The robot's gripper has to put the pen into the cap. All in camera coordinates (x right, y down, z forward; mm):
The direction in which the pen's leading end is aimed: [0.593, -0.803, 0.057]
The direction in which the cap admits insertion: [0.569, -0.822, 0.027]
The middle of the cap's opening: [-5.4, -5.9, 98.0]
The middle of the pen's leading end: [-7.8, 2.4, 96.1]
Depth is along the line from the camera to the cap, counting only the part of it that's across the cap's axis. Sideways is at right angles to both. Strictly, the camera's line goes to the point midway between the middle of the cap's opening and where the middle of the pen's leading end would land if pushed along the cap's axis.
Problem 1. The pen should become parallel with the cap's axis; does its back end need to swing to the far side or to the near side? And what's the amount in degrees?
2° to the far side
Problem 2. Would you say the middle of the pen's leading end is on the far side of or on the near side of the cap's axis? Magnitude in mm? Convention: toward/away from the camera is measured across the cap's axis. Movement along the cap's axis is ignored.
1.9 mm to the near side
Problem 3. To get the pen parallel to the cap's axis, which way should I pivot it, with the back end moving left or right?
Right
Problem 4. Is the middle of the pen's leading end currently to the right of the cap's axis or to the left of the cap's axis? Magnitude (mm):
2.6 mm right
